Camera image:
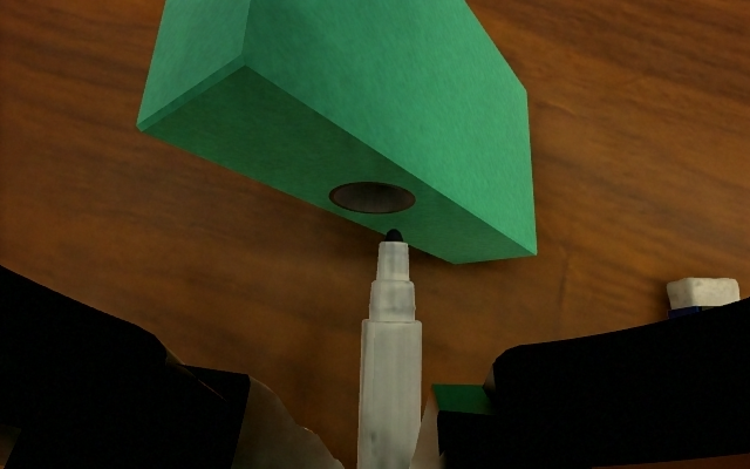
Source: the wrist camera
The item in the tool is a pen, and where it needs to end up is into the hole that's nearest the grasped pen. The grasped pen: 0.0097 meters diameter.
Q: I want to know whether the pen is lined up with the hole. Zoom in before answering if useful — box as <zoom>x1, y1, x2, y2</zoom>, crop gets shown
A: <zoom>190, 70, 580, 460</zoom>
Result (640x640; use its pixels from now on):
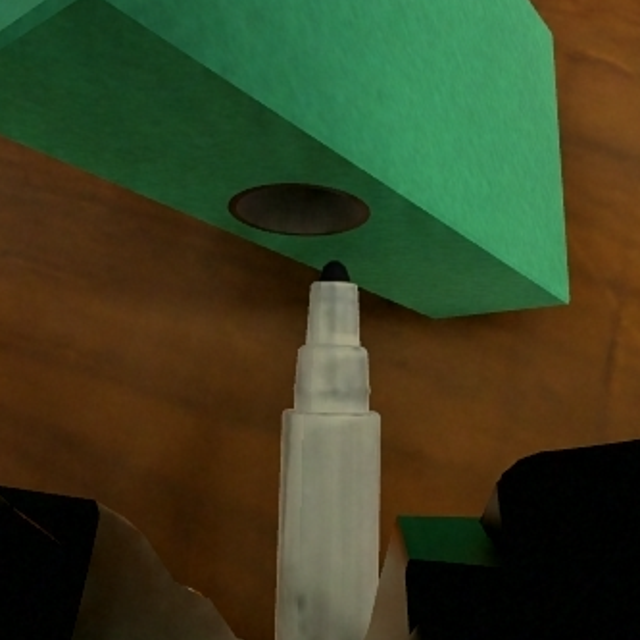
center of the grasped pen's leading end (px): [334, 261]
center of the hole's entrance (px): [299, 212]
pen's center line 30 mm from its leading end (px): [327, 571]
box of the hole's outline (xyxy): [236, 187, 361, 233]
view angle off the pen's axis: 81 degrees
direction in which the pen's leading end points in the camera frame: [0.03, -0.99, 0.15]
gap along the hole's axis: 3.9 mm
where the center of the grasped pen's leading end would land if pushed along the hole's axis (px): [336, 225]
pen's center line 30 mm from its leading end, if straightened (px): [323, 581]
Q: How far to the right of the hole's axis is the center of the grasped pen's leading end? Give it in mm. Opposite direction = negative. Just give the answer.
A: 3.8
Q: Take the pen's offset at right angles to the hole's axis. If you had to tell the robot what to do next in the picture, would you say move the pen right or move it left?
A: I'd say move it left.
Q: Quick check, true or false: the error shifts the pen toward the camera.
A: False
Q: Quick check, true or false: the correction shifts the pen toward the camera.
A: True
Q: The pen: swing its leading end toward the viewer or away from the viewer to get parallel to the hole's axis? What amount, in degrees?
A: away, 8 degrees
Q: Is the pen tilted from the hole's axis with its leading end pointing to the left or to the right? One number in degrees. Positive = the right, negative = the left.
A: -1
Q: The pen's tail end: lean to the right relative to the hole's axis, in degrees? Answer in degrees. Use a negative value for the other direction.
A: 1
